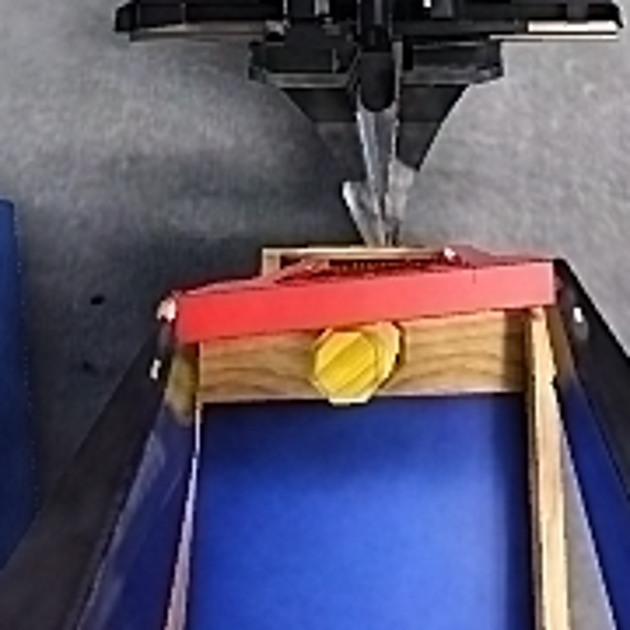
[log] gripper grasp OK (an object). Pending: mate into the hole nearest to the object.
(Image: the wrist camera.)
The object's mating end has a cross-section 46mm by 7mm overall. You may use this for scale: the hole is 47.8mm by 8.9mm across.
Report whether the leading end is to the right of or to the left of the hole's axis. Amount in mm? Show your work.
Leading end at (388, 264), hole at (367, 271)
Gap along the axis ≈ 8.4 mm
Pushed straight in, it lands at (389, 265)
Its miss has a component of 21.6 px to the right
Scale that way ≈ 3.41 px/mm
Offset = 21.6 / 3.41 = 6.3 mm
So: Right, 6.3 mm
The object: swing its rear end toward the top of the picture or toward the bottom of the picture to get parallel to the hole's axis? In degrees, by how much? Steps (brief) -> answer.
Leading end at (388, 264)
50 mm back along its center line: (382, 277)
If it were straight, that would be at (377, 256)
The difference has a component of 20.5 px toward the bottom of the picture
At about 4.71 px/mm, that's 20.5 / 4.71 = 4.4 mm
Its rear end leans asin(4.4 / 50) = 5° that way, so its leading end points toward the top of the picture
So: Up, 5°
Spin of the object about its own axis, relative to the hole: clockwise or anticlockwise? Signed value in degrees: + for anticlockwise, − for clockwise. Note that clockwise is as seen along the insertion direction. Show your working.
Across its leading end, its midline runs from (310, 272) to (464, 257)
Matched to the hole, that would run from (310, 266) to (465, 262)
So it's rolled about 4° anticlockwise
So: +4
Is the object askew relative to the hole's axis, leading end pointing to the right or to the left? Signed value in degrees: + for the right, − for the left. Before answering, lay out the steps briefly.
Leading end at (388, 264)
50 mm back along its center line: (382, 277)
If it were straight, that would be at (377, 256)
The difference has a component of 5.2 px to the right
At about 4.56 px/mm, that's 5.2 / 4.56 = 1.1 mm
Its rear end leans asin(1.1 / 50) = 1° that way, so its leading end points to the left
So: -1
